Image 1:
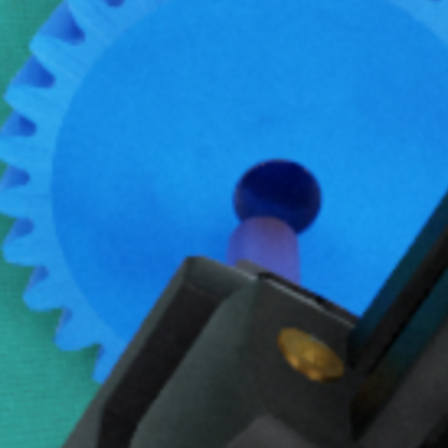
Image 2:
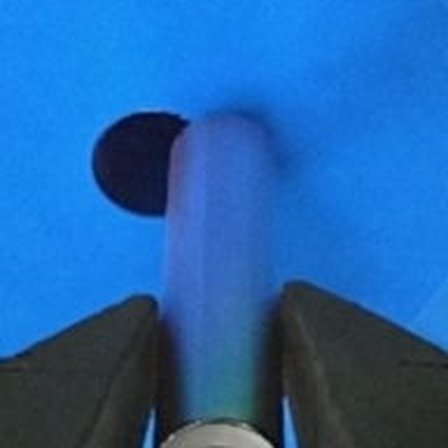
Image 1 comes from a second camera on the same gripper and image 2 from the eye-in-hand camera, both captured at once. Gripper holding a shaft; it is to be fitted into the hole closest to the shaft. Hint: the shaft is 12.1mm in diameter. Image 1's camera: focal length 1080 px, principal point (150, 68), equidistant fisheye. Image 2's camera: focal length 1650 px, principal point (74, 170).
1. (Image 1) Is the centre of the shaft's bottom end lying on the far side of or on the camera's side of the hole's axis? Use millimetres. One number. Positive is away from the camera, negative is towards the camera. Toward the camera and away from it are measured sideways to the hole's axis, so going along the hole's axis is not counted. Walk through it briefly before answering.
Image 1: leading end at (263, 248), hole at (277, 200)
Image 2: leading end at (222, 157), hole at (153, 165)
Let g be the gap along the axis, d the offset away from image 1's camera, and s the offset to the right in image 1
s ≈ -2.8 mm
In image 1 it looks 7.9 mm out along the axis: 0.38 g + 0.93 d + 0.02 s = 7.9
In image 2 it looks -1.6 mm out along the axis: 0.51 g - 0.55 d - 0.66 s = -1.6
Solving: g = 1.7 mm, d = 7.9 mm
So: 7.9
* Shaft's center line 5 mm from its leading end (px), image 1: (262, 260)
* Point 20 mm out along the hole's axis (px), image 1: (280, 250)
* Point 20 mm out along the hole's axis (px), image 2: (145, 259)
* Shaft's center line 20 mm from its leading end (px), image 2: (221, 256)
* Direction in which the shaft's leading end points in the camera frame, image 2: [0.08, -0.53, 0.84]
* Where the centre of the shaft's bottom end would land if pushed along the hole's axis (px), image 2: (222, 150)
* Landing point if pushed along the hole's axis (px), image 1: (263, 243)
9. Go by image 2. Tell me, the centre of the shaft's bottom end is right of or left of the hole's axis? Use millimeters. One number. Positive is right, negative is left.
7.9
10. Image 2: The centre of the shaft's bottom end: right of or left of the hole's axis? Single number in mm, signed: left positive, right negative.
-7.9
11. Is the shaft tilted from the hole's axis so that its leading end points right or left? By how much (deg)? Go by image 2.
0 degrees
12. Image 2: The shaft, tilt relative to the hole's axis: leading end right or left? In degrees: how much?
0 degrees
